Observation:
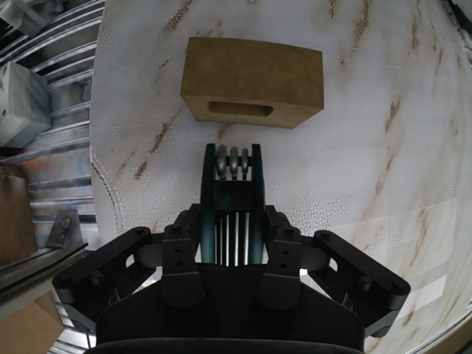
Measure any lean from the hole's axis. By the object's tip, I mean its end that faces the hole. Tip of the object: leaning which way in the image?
Left
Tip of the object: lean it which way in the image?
Right
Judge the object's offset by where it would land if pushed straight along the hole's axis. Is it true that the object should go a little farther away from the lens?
Yes
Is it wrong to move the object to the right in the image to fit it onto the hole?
No
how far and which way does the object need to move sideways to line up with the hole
2.4 mm right
